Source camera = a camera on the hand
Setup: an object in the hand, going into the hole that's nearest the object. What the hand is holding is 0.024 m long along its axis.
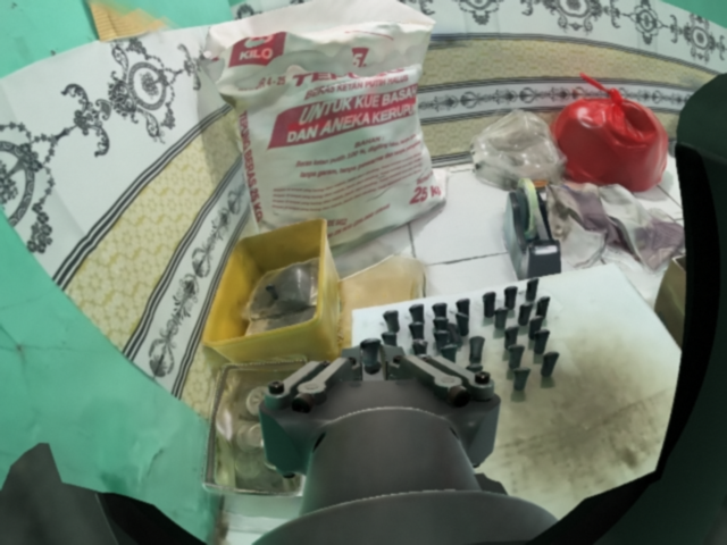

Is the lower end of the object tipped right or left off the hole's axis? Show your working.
Lower end at [369, 360]
20 mm back along its center line: [370, 344]
If it were straight, that would be at [363, 344]
The difference has a component of 6.2 px right
At about 1.49 px/mm, that's 6.2 / 1.49 = 4.2 mm
Its tail end leans asin(4.2 / 20) = 12° that way, so its lower end points left
=> left
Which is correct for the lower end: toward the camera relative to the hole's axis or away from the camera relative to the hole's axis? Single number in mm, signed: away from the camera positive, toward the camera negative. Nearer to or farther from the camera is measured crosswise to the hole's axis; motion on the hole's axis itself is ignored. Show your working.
Lower end at [369, 360], hole at [372, 367]
Gap along the axis ≈ 20.6 mm
Pushed straight in, it lands at [375, 374]
Its miss has a component of 7.5 px toward the camera
Scale that way ≈ 1.09 px/mm
Offset = 7.5 / 1.09 = 6.9 mm
=> -6.9
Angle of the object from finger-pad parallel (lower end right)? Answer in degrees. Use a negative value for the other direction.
-1
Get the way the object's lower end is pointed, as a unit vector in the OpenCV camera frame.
[0.00, 0.74, 0.68]
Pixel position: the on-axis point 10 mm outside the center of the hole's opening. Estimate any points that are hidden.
[370, 360]
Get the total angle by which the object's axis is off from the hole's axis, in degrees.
12°
